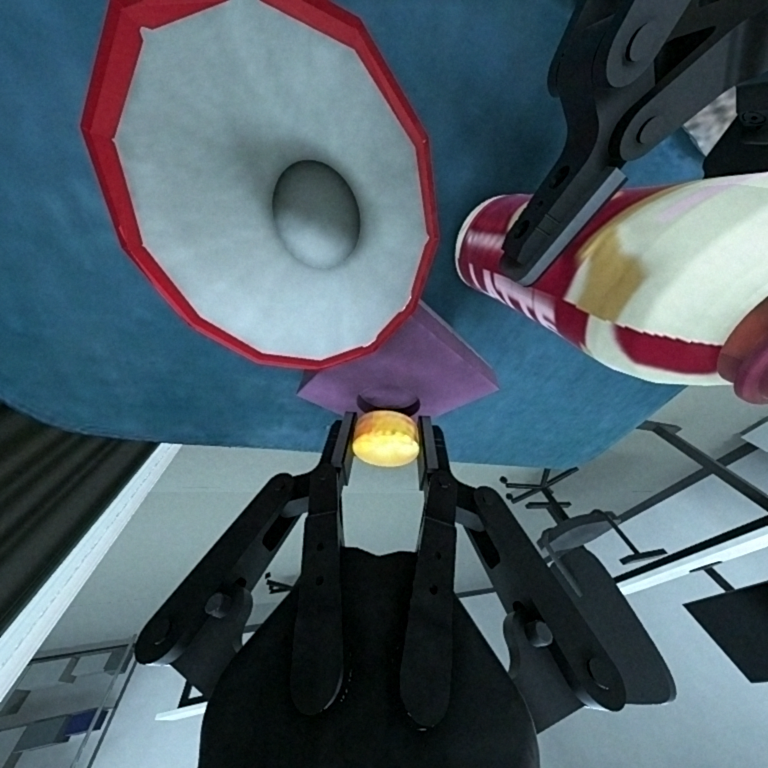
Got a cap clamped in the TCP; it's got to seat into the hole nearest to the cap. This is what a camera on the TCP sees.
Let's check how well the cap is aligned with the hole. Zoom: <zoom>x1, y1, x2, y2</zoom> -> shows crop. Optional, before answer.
<zoom>300, 360, 450, 510</zoom>
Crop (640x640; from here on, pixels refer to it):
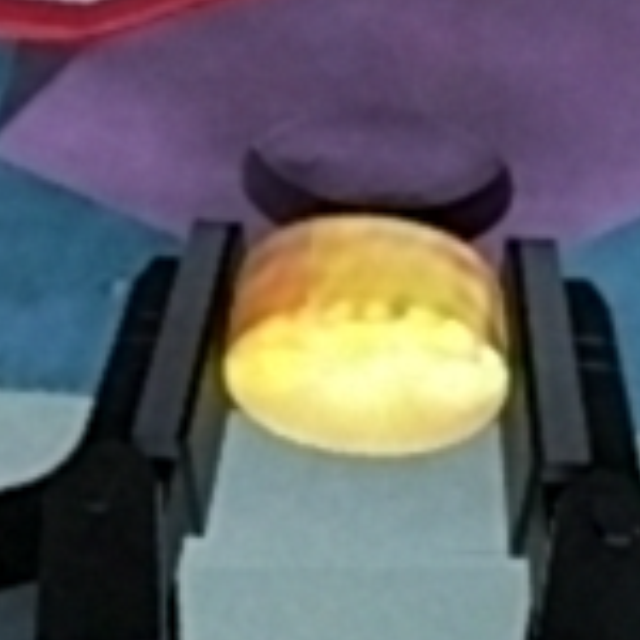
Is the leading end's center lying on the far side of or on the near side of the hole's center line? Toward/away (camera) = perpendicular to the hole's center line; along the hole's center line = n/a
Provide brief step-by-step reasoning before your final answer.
Leading end at [367, 292], hole at [376, 190]
Gap along the axis ≈ 19.9 mm
Pushed straight in, it lands at [375, 179]
Its miss has a component of 10.7 px to the near side
Scale that way ≈ 3.38 px/mm
Offset = 10.7 / 3.38 = 3.2 mm
=> near side
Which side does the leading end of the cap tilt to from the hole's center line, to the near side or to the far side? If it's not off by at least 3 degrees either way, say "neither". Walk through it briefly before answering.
If it were straight, the cap would be seen about 63° from end-on
It's seen about 53° from end-on
Its tail end leans 63 - 53 = 10° to the near side, so its leading end points to the far side
=> far side
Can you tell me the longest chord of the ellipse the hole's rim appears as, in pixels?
275 px
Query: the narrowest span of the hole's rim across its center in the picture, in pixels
148 px
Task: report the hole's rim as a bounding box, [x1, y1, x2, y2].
[239, 106, 514, 256]
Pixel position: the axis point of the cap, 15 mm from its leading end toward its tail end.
[362, 383]
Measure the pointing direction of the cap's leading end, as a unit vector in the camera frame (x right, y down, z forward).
[0.06, -0.67, 0.74]
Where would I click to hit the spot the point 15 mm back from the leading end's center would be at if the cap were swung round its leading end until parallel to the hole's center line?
[360, 392]
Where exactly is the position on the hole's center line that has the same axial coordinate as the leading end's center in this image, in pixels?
[368, 302]
